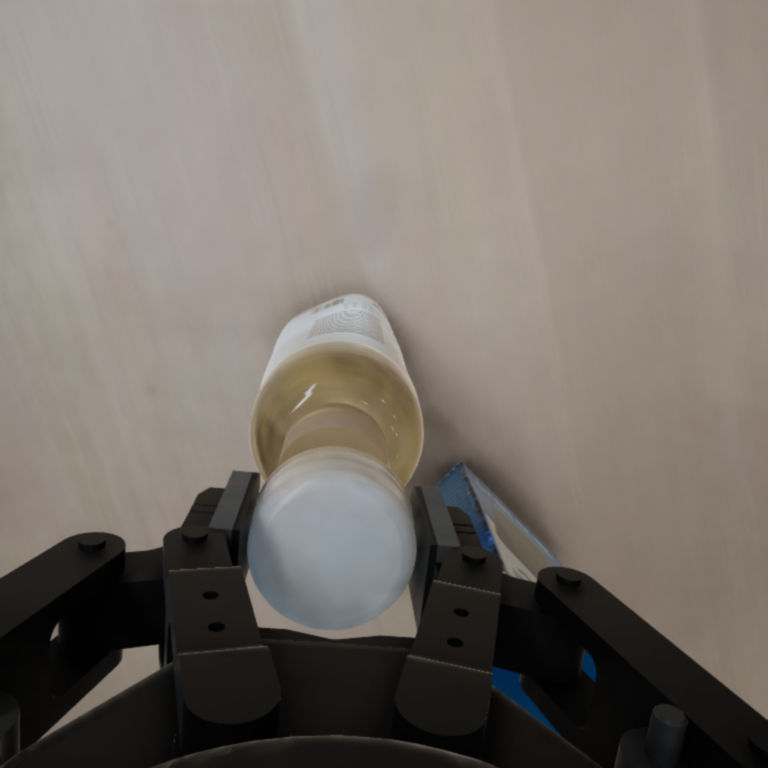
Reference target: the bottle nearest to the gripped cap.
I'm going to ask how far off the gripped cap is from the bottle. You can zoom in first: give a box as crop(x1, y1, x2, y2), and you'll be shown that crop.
crop(160, 330, 480, 650)
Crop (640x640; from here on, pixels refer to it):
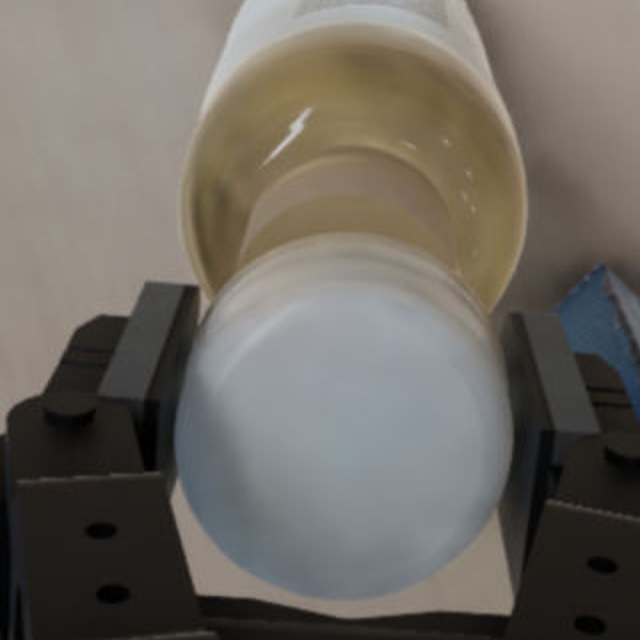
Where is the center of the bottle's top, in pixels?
(346, 304)
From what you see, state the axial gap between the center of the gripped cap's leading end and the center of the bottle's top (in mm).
35 mm
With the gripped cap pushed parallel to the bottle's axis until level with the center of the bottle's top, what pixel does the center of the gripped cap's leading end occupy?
(353, 285)
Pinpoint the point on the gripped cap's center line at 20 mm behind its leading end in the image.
(344, 448)
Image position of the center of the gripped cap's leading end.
(347, 386)
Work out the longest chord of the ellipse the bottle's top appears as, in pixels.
232 px
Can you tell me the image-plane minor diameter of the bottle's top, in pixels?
215 px
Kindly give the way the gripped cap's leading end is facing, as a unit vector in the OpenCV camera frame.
[-0.05, -0.17, 0.98]
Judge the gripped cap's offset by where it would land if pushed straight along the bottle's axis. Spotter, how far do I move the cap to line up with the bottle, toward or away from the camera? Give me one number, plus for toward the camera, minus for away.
-3 mm
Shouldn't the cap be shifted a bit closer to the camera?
No
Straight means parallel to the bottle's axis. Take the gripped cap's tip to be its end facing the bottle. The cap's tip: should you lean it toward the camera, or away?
toward
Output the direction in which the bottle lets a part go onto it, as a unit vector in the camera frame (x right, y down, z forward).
[-0.04, -0.26, 0.96]
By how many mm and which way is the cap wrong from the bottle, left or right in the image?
1 mm right
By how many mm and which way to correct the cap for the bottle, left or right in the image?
1 mm left
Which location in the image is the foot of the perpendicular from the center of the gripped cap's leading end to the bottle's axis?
(338, 408)
